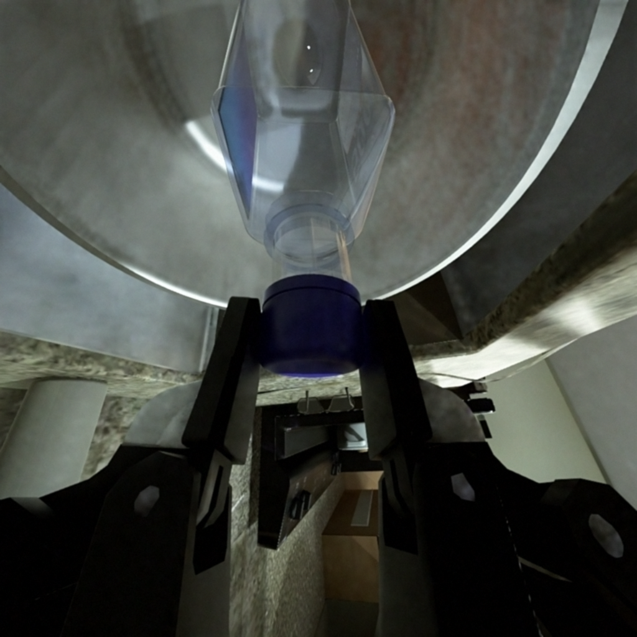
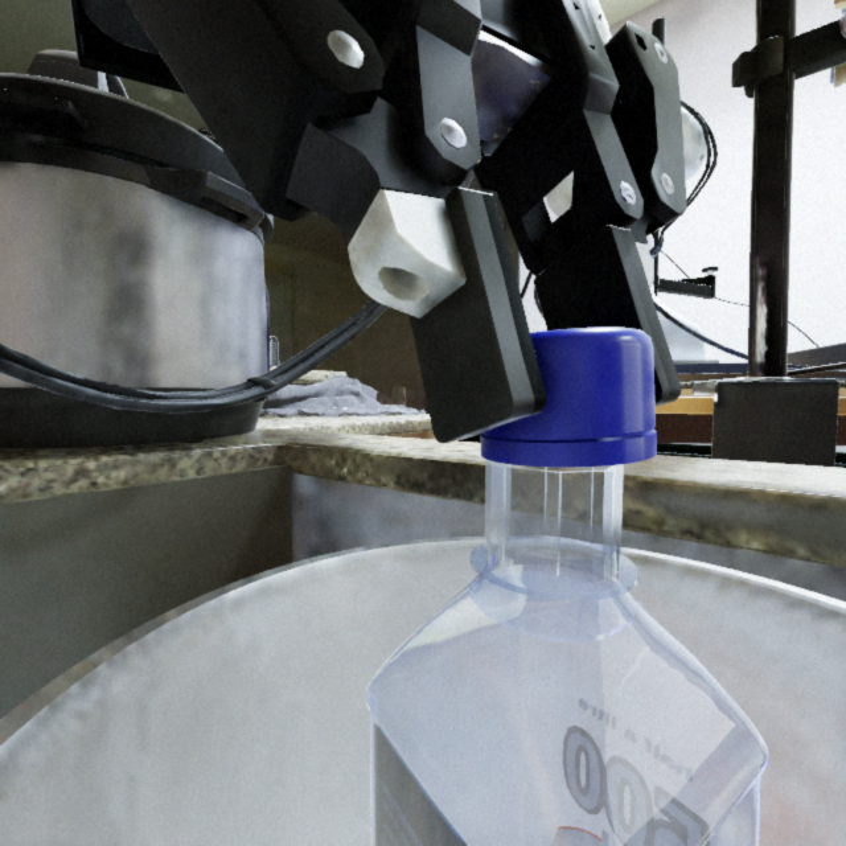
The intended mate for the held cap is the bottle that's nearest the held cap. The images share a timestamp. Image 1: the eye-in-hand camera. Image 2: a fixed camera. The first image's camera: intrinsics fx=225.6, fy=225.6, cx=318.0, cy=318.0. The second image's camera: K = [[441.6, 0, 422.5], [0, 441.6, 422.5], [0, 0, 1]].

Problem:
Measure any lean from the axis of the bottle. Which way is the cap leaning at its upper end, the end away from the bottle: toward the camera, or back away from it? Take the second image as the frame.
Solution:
Toward the camera
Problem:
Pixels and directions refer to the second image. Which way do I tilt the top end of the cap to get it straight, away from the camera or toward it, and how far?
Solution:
Away from the camera, 2.4 degrees
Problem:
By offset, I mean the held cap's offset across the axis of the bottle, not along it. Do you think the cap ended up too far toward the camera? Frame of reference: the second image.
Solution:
Yes
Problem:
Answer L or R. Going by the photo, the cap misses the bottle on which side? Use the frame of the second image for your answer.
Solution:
R
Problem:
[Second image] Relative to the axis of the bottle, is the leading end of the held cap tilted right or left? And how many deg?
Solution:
right, 2.6°
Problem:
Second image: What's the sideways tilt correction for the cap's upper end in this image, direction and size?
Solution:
Right, 2.6°
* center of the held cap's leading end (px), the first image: [312, 303]
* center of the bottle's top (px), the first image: [313, 292]
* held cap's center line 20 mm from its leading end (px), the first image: [312, 362]
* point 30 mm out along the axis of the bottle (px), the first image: [320, 389]
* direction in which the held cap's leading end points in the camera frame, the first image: [-0.01, -0.90, 0.43]
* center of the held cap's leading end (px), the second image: [563, 451]
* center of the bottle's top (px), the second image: [552, 461]
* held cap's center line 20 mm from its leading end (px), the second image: [560, 346]
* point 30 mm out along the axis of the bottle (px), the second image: [554, 308]
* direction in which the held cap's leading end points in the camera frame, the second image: [0.06, 1.00, 0.08]
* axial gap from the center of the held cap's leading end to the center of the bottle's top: 2.2 mm
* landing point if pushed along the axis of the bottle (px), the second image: [563, 463]
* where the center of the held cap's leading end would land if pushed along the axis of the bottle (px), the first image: [311, 297]
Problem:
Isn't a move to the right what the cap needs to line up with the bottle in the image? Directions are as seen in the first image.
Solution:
Yes
